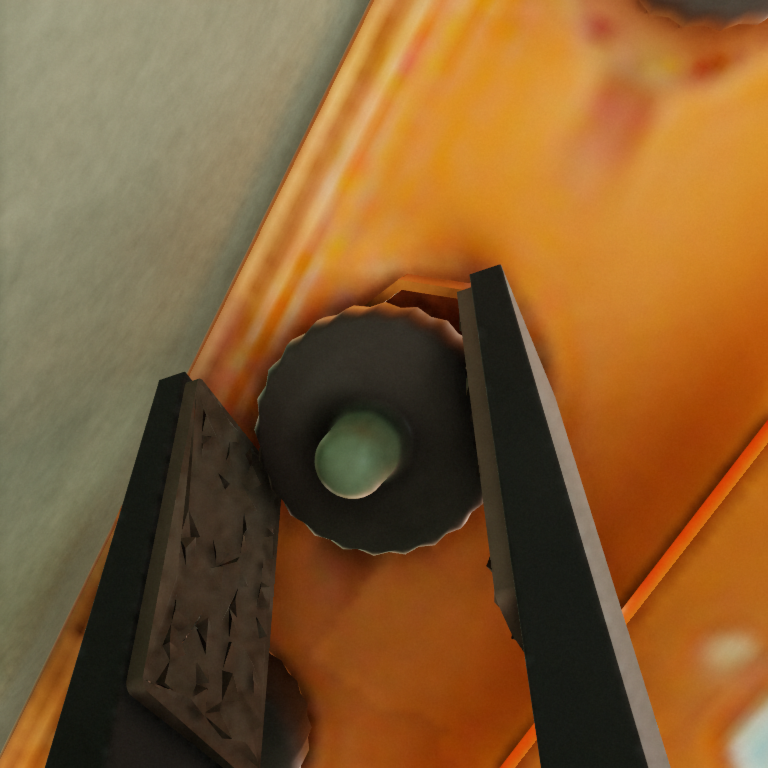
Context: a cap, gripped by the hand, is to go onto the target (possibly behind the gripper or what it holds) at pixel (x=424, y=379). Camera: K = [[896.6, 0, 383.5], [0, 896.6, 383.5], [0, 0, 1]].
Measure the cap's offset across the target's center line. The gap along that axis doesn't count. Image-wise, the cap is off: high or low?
Low
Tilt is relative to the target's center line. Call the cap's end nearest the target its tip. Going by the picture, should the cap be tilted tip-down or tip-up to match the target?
tip-up
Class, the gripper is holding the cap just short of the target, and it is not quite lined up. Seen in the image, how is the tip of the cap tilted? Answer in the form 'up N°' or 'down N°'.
down 3°
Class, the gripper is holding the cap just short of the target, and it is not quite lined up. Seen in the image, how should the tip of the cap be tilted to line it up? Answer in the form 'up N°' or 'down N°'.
up 3°
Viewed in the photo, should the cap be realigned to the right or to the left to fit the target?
Right
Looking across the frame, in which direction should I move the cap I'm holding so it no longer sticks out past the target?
To the right.
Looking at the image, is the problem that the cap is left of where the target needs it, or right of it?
It's left of it.
